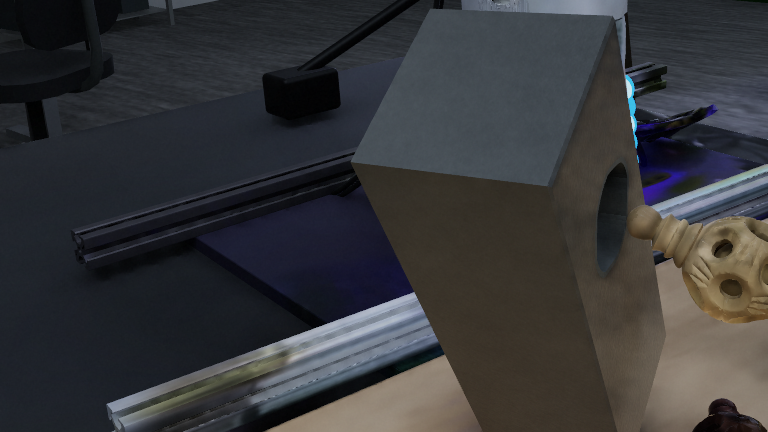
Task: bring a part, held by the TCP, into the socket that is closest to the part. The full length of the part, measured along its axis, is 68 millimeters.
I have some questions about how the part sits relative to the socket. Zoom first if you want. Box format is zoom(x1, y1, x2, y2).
zoom(498, 130, 768, 400)
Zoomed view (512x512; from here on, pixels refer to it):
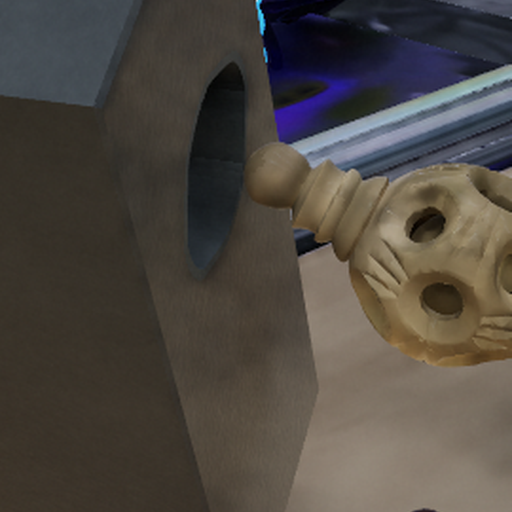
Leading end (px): [248, 161]
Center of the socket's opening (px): [217, 165]
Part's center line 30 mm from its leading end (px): [498, 285]
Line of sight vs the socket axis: 76°
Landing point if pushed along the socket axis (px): [223, 158]
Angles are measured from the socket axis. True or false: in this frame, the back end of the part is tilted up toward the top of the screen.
False
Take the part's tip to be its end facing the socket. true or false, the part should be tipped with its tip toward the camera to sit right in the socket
false
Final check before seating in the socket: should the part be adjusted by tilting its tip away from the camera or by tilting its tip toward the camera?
It should be adjusted by tilting its tip 10° away from the camera.
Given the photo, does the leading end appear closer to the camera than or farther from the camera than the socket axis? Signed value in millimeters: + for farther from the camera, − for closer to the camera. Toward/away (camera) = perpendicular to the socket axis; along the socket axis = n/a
2.4
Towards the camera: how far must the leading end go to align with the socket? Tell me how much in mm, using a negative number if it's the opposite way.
2.4
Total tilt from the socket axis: 21°
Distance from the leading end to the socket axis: 2.6 mm
